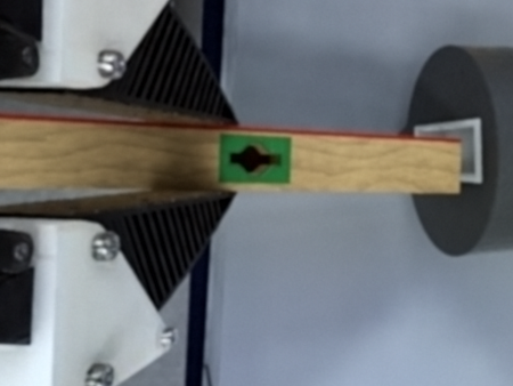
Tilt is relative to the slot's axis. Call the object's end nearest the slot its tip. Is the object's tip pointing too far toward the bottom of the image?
Yes
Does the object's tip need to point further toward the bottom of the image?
No
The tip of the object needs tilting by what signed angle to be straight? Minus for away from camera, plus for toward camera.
+7°
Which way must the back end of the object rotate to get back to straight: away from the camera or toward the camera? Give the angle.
Away from the camera, 7°
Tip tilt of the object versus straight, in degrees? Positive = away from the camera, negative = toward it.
+7°
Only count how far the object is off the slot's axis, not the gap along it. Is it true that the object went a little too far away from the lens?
No
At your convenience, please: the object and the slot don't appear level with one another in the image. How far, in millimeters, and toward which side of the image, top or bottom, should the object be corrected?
Toward the top, 6.7 mm
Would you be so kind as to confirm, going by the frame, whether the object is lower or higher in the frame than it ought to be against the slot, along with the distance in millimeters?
Lower, 6.7 mm
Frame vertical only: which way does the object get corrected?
Toward the top
